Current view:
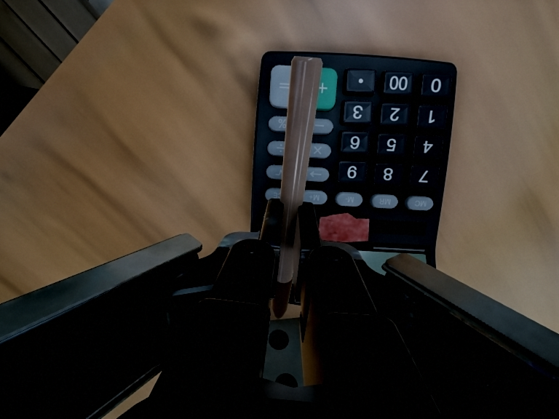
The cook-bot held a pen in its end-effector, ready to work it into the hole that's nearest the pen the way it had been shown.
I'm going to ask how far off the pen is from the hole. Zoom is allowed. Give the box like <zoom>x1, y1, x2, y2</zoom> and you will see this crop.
<zoom>240, 260, 340, 360</zoom>
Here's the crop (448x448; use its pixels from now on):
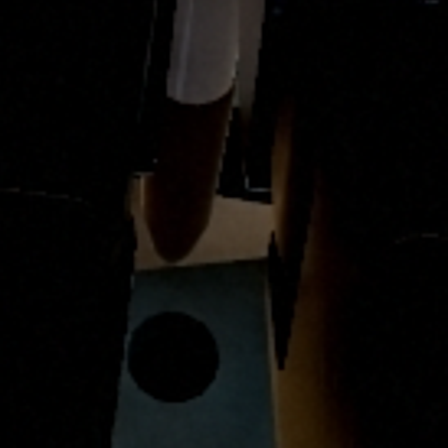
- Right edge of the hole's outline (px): [219, 362]

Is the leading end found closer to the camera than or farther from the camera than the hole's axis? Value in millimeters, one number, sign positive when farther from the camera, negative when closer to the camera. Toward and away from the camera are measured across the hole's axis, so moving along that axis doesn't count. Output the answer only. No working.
0.0

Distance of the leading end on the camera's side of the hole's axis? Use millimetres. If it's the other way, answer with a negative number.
0.0
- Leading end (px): [171, 257]
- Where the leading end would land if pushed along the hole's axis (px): [159, 353]
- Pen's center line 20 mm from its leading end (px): [182, 155]
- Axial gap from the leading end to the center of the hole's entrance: 21.7 mm
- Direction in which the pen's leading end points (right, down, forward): [-0.07, 0.85, 0.52]
